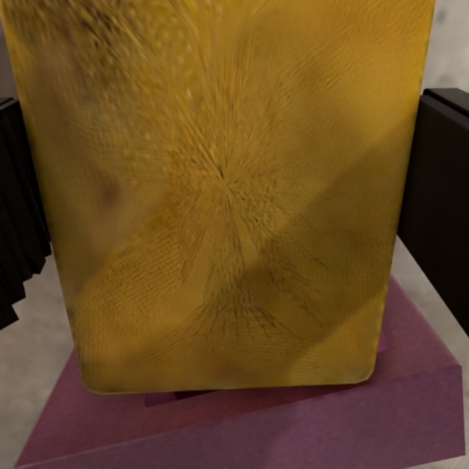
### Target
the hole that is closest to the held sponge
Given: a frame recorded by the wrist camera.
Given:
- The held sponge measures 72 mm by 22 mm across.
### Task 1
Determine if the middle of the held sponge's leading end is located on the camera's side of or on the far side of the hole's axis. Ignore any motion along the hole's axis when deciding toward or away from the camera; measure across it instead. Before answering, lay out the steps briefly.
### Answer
Leading end at (229, 360), hole at (260, 350)
Gap along the axis ≈ 9.6 mm
Pushed straight in, it lands at (239, 384)
Its miss has a component of 23.4 px towards the camera
Scale that way ≈ 2.46 px/mm
Offset = 23.4 / 2.46 = 9.5 mm
So: Camera's side

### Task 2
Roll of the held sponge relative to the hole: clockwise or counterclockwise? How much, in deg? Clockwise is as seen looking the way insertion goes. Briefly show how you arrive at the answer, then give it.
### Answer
Across its leading end, its midline runs from (100, 365) to (355, 355)
Matched to the hole, that would run from (100, 364) to (356, 356)
So it's rolled about 1° counterclockwise
So: 1 deg counterclockwise

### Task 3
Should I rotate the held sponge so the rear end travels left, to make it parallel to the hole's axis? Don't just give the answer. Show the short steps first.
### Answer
Leading end at (229, 360)
50 mm back along its center line: (225, 184)
If it were straight, that would be at (165, 194)
The difference has a component of 59.5 px right
At about 4.53 px/mm, that's 59.5 / 4.53 = 13.1 mm
Its rear end leans asin(13.1 / 50) = 15° that way, so its leading end points left
So: Yes

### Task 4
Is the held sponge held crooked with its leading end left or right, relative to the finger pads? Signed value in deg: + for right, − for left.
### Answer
0
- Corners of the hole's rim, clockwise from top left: (155, 352), (365, 300), (392, 348), (143, 408)
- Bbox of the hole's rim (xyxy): [143, 300, 392, 408]
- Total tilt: 15 deg
